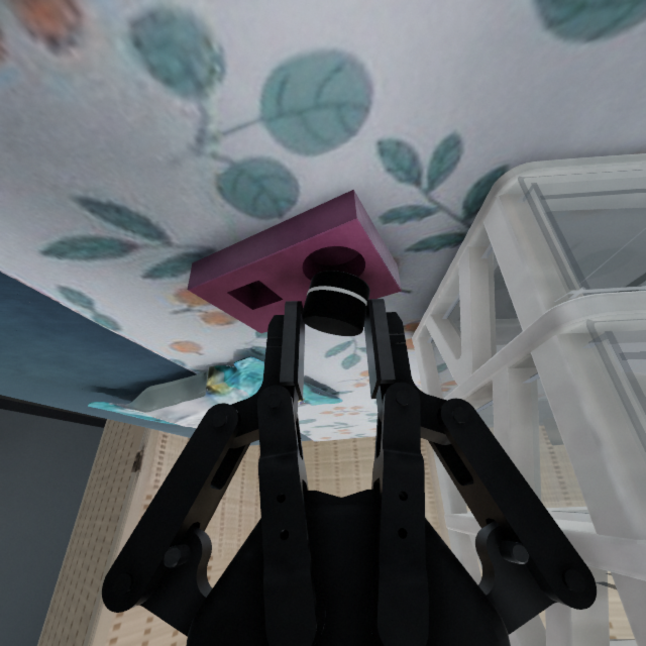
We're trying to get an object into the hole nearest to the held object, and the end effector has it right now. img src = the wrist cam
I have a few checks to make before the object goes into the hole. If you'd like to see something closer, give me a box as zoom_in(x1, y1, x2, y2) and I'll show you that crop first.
zoom_in(280, 210, 410, 340)
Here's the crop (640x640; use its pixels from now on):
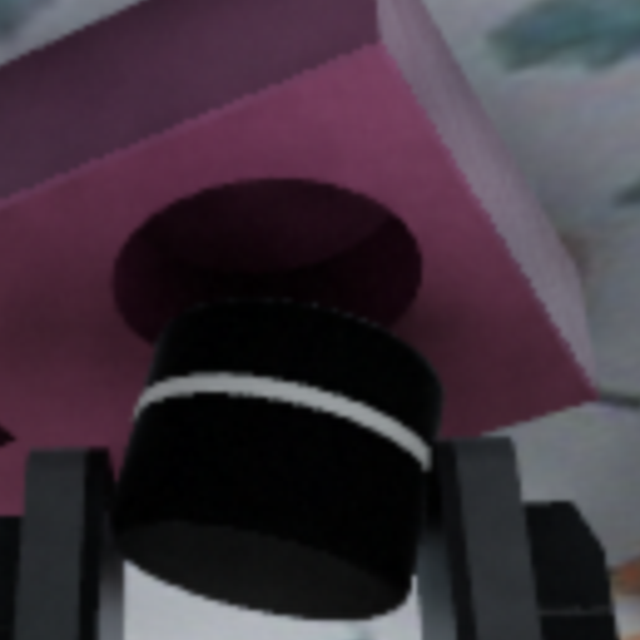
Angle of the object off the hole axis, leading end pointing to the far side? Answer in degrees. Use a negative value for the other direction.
-10
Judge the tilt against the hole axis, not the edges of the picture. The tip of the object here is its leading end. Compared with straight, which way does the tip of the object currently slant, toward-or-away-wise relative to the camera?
Toward the camera
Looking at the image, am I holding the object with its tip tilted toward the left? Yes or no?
No
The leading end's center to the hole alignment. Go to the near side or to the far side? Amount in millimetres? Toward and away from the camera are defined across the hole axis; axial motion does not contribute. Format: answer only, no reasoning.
near side, 2.2 mm
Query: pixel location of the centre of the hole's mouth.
[266, 283]
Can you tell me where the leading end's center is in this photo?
[303, 360]
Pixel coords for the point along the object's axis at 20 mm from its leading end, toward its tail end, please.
[256, 563]
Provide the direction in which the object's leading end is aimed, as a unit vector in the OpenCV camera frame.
[0.22, -0.93, 0.28]
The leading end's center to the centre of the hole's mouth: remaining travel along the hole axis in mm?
7.4 mm
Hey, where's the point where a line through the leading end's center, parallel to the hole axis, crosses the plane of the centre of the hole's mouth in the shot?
[298, 295]
